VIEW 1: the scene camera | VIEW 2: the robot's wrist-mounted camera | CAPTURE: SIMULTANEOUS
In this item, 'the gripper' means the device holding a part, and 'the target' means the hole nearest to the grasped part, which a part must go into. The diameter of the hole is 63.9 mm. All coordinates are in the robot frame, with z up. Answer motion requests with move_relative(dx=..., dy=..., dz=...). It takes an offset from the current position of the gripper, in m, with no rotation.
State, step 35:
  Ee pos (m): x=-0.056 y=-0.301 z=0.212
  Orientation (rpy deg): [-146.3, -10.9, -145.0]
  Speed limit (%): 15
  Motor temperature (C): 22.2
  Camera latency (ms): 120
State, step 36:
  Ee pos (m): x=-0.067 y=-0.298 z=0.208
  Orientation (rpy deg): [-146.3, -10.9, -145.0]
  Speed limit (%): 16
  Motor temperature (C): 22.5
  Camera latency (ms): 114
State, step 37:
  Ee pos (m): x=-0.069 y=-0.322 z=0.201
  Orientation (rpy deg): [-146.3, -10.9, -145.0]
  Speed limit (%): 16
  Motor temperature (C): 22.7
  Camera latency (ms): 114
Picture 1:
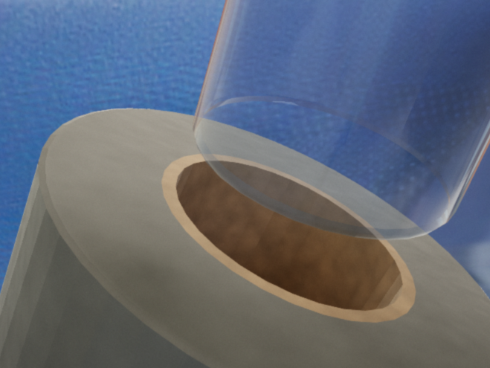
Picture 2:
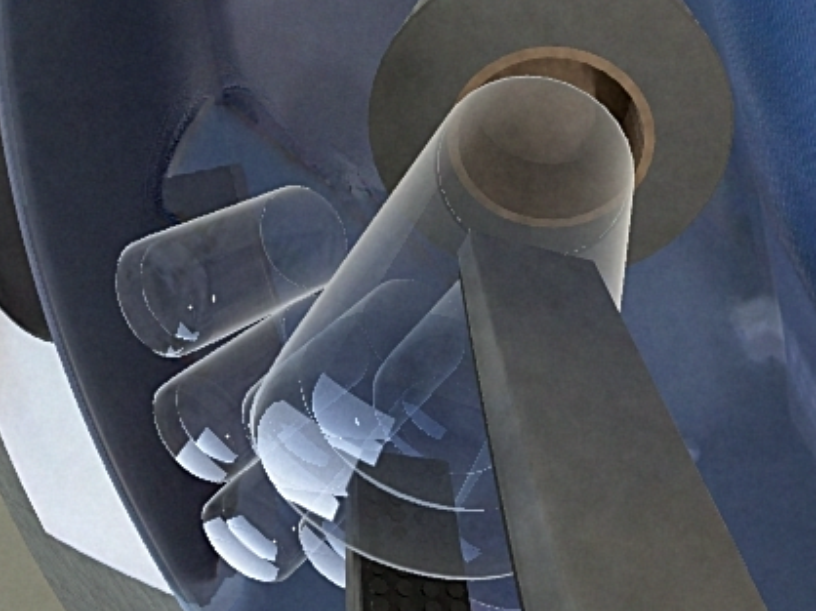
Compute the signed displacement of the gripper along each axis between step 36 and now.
x=-0.002 y=-0.024 z=-0.007
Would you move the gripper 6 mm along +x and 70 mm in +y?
move_relative(dx=0.006, dy=0.070, dz=0.000)
